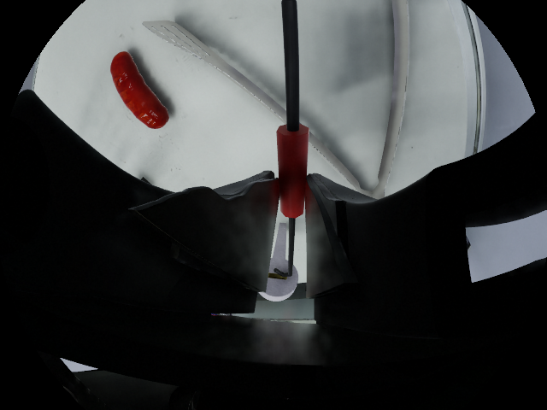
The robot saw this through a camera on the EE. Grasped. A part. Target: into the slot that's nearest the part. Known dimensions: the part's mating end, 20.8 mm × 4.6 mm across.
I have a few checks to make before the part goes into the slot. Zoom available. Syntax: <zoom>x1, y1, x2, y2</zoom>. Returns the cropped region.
<zoom>240, 200, 340, 300</zoom>
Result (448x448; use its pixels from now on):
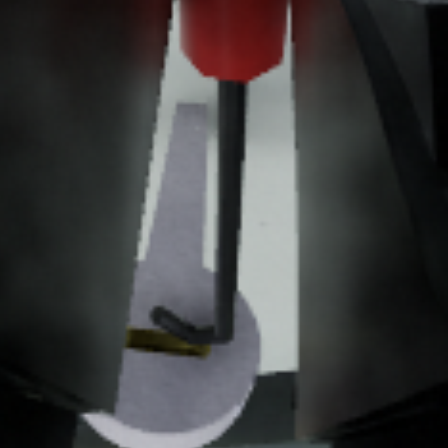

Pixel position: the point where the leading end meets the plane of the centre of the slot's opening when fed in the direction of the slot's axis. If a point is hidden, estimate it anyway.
(192, 345)

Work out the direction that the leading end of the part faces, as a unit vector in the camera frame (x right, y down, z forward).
[0.06, 0.69, 0.72]

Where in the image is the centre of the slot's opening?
(164, 342)

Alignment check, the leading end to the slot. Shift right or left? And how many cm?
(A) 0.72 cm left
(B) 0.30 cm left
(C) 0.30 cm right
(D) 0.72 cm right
A

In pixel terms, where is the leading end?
(193, 339)

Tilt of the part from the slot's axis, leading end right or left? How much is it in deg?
Right, 6°

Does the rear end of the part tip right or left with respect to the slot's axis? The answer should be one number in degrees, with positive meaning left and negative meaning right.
6

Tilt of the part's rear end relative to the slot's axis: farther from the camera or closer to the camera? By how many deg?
0°

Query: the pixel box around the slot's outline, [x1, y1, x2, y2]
[122, 328, 207, 357]

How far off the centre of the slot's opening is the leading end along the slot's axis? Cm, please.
Unclear at this size: probably 0.00 to 2.10 cm. A closer look would help.
